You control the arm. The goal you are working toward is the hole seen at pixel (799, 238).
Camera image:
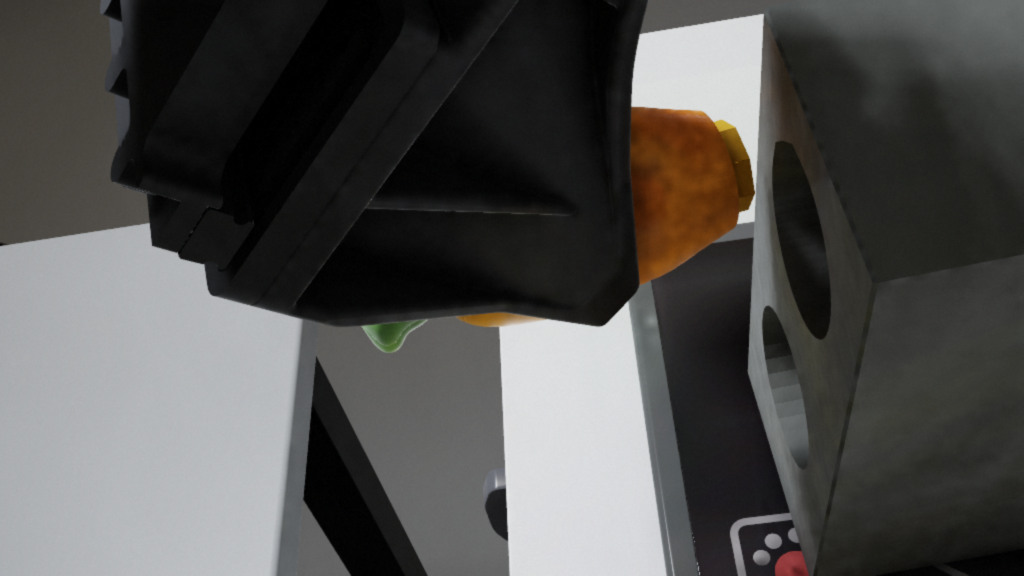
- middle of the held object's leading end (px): [735, 164]
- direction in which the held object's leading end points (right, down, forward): [0.96, -0.27, 0.09]
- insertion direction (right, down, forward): [0.98, -0.19, -0.05]
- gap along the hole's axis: 7 mm
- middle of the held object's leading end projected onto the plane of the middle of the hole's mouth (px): [770, 157]
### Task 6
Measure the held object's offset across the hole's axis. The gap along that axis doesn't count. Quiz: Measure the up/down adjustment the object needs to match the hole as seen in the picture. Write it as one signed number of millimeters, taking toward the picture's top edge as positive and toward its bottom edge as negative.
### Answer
-17 mm
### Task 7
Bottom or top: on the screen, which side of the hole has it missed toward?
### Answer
top
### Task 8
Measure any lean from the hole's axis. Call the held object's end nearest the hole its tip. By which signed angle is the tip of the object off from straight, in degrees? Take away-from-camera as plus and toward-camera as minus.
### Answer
+8°
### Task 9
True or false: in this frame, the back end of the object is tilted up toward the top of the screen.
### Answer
False
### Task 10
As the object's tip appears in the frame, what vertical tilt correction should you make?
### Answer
Tip tilted down
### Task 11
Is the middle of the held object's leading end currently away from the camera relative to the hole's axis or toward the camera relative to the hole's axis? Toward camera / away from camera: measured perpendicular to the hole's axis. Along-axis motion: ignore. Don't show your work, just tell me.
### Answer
away
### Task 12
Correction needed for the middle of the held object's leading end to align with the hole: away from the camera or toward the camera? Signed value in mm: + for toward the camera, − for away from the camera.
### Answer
+12
